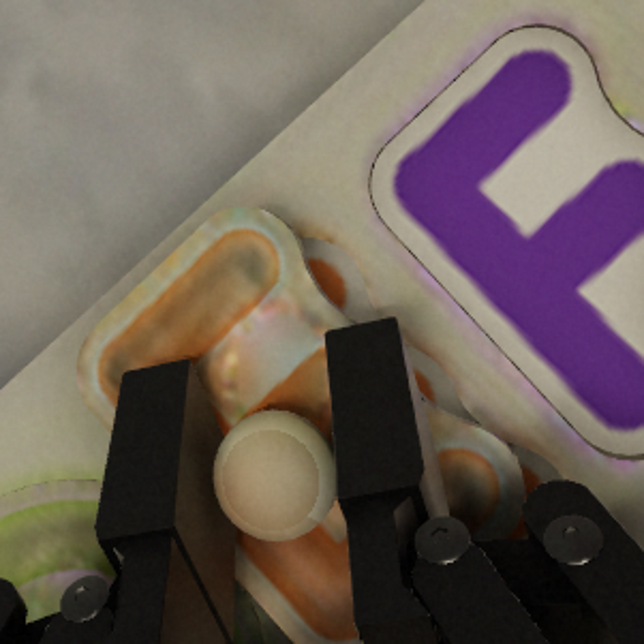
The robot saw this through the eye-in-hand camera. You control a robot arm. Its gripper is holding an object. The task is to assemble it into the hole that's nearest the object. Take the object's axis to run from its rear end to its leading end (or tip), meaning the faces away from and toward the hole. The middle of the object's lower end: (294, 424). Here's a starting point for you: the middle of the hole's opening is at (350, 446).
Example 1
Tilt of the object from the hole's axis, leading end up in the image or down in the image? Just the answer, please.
Down
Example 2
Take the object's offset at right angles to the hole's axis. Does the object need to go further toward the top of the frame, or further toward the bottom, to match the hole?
Further toward the bottom
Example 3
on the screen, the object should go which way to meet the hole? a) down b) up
a
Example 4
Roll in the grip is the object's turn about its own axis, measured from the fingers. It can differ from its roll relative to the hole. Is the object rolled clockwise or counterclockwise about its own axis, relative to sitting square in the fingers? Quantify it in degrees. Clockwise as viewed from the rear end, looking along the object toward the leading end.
Counterclockwise, 32°
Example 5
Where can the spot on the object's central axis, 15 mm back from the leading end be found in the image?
(270, 445)
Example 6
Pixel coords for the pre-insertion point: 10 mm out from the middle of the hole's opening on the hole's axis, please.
(340, 467)
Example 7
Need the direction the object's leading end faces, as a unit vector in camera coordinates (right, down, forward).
[0.22, 0.11, 0.97]
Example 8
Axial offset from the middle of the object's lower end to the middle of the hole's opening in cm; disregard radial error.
Unclear when looking along the axis: roughly 0.00 to 1.40 cm. A side view would help.
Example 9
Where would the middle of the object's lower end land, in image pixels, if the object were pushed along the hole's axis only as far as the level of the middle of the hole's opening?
(305, 409)
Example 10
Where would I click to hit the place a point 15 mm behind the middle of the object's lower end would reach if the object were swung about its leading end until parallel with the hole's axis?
(270, 454)
